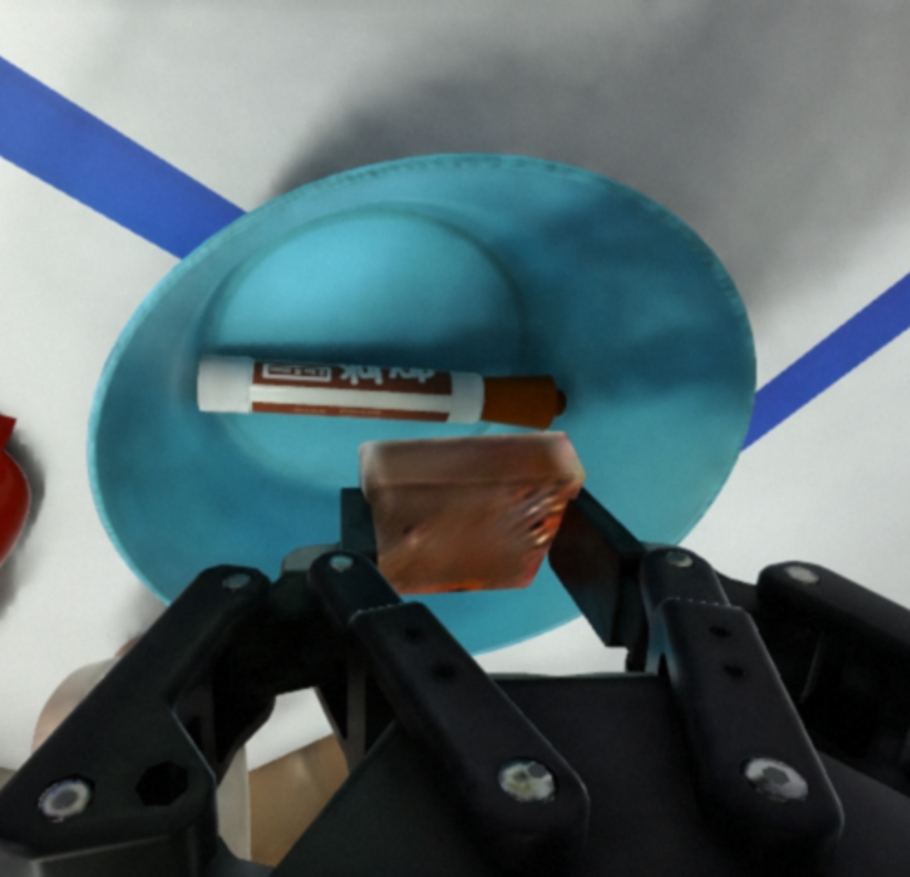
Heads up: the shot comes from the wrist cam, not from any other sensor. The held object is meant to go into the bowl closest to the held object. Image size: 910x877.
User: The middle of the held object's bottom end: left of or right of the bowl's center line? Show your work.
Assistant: Leading end at [453, 496], bowl at [421, 490]
Gap along the axis ≈ 6.9 mm
Pushed straight in, it lands at [448, 478]
Its miss has a component of 28.8 px right
Scale that way ≈ 3.7 px/mm
Offset = 28.8 / 3.7 = 7.8 mm
Answer: Right
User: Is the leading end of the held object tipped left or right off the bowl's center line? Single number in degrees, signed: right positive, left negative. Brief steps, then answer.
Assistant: Leading end at [453, 496]
10 mm back along its center line: [461, 525]
If it were straight, that would be at [462, 524]
The difference has a component of 1.4 px left
At about 4.02 px/mm, that's 1.4 / 4.02 = 0.3 mm
Its back end leans asin(0.3 / 10) = 2° that way, so its leading end points right
Answer: 2
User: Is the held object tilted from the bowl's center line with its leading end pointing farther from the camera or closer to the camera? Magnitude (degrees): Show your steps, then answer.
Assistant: Leading end at [453, 496]
10 mm back along its center line: [461, 525]
If it were straight, that would be at [462, 524]
The difference has a component of 0.7 px farther from the camera
At about 2.61 px/mm, that's 0.7 / 2.61 = 0.3 mm
Its back end leans asin(0.3 / 10) = 2° that way, so its leading end points closer to the camera
Answer: Closer, 2 degrees
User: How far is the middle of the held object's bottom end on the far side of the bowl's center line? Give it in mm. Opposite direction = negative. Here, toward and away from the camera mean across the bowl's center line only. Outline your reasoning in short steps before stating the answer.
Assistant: Leading end at [453, 496], bowl at [421, 490]
Gap along the axis ≈ 6.9 mm
Pushed straight in, it lands at [448, 478]
Its miss has a component of 4.6 px closer to the camera
Scale that way ≈ 2.58 px/mm
Offset = 4.6 / 2.58 = 1.8 mm
Answer: -1.8
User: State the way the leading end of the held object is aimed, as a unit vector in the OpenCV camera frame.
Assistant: [-0.05, -0.67, 0.74]
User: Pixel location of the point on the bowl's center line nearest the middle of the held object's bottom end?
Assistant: [426, 508]
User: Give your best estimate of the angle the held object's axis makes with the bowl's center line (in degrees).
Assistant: 2 degrees
